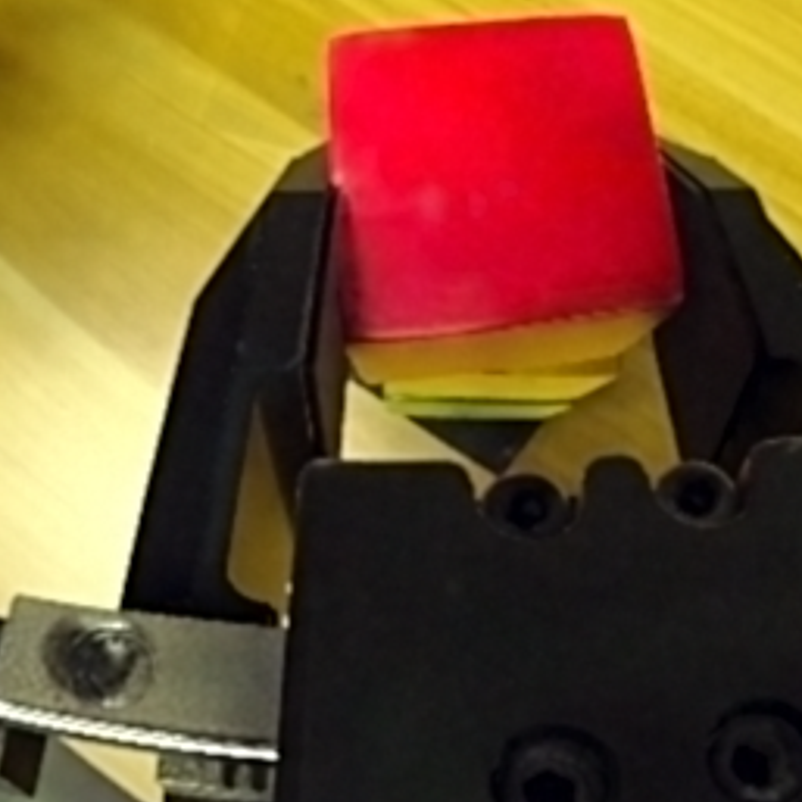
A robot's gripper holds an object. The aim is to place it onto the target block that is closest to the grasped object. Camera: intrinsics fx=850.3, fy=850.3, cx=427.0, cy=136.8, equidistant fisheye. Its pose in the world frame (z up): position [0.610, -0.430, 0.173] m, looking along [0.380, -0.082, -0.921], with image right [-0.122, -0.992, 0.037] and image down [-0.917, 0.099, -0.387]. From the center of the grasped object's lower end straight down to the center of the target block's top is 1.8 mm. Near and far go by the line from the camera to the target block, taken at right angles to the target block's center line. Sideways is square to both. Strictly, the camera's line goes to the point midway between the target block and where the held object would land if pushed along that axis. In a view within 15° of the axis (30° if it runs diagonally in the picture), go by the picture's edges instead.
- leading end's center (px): x=478, y=251
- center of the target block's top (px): x=505, y=260
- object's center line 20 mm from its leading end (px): x=489, y=215
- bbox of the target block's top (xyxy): [381, 146, 626, 377]
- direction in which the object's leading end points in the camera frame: [-0.02, 0.38, 0.92]
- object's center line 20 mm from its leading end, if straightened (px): x=491, y=214
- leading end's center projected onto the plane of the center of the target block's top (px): x=477, y=254
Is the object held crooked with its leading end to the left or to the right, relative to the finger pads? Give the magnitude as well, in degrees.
0.4 degrees left
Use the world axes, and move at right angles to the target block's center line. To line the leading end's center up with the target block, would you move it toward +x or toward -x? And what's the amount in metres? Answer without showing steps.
0.0015 m -x
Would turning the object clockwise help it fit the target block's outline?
Yes.
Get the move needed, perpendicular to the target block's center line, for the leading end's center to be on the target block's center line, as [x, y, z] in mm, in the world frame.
[-1.5, -4.5, 0.0]
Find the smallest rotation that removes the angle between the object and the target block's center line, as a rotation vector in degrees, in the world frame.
[1, 0, 0]
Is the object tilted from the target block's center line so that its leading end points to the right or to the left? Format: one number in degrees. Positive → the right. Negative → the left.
0.7
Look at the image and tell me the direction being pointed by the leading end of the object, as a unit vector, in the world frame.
[0.00, -0.02, -1.00]
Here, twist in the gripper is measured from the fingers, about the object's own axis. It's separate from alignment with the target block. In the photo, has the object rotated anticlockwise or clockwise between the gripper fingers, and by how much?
It has rotated 5.4° anticlockwise between the fingers.
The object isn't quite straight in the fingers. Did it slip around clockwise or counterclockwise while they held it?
It slipped around counterclockwise, 5.4 degrees.
